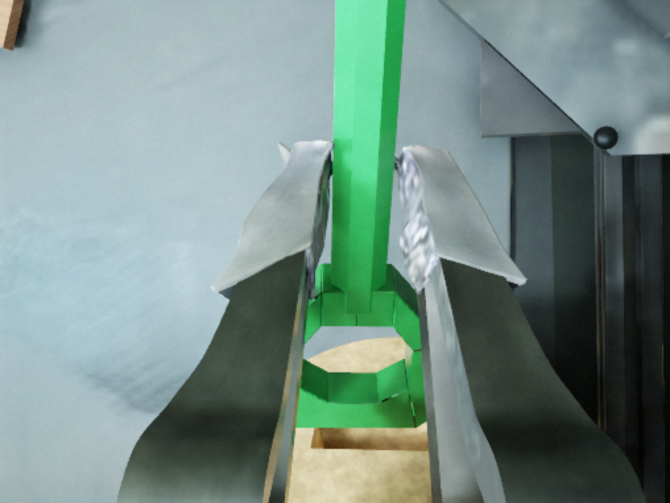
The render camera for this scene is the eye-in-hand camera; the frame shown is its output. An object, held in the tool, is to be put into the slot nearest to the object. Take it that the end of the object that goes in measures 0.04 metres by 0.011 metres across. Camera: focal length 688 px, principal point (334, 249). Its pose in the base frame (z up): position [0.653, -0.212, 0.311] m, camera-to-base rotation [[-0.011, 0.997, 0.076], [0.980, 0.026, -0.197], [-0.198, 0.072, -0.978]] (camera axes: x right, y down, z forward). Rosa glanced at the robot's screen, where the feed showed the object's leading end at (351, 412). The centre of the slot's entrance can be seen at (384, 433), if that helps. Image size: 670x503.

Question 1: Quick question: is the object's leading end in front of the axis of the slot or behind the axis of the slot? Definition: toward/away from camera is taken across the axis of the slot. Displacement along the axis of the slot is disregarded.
In front

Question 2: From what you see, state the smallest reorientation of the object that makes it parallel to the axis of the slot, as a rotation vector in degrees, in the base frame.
[4, 1, 8]

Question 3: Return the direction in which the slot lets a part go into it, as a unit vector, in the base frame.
[0.86, 0.05, -0.50]

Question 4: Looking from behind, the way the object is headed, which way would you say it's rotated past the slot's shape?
Counterclockwise.

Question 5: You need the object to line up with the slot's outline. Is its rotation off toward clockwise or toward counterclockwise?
It's off toward counterclockwise.

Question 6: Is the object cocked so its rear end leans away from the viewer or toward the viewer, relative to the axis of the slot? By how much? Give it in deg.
1° toward

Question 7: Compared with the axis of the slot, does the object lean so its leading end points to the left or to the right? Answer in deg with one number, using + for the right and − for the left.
-9

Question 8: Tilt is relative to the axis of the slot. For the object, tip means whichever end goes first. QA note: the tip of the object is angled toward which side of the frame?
Left

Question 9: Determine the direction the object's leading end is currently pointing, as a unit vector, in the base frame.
[0.87, -0.10, -0.48]
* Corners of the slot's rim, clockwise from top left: (317, 416), (458, 418), (458, 452), (310, 448)
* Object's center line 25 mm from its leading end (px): (355, 338)
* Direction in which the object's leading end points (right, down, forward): [-0.02, 0.83, 0.55]
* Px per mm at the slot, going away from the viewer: 2.8
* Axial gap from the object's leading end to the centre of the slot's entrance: 18.2 mm
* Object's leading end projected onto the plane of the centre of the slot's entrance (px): (359, 459)
